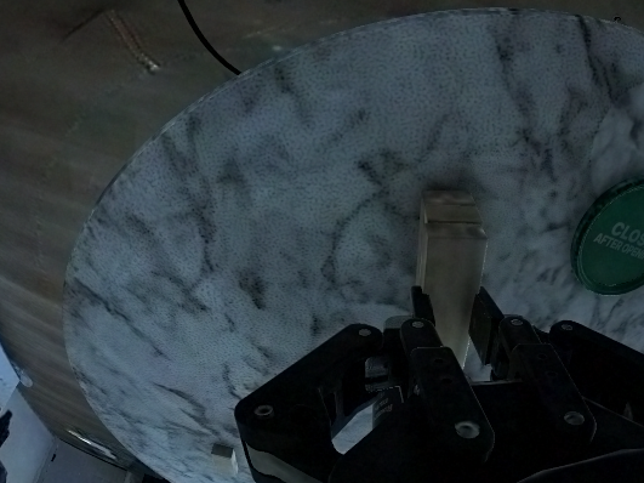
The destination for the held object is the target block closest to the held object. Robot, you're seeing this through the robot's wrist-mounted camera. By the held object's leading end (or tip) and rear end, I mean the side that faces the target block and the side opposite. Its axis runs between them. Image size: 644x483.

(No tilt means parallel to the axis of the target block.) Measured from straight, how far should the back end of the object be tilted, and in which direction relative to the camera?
8°, away from the camera
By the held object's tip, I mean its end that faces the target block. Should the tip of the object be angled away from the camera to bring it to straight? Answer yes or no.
no
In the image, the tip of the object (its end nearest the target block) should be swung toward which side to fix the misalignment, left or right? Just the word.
right
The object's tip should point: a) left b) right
b
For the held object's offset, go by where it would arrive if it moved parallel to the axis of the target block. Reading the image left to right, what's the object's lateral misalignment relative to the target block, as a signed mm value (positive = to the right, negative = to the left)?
-2 mm
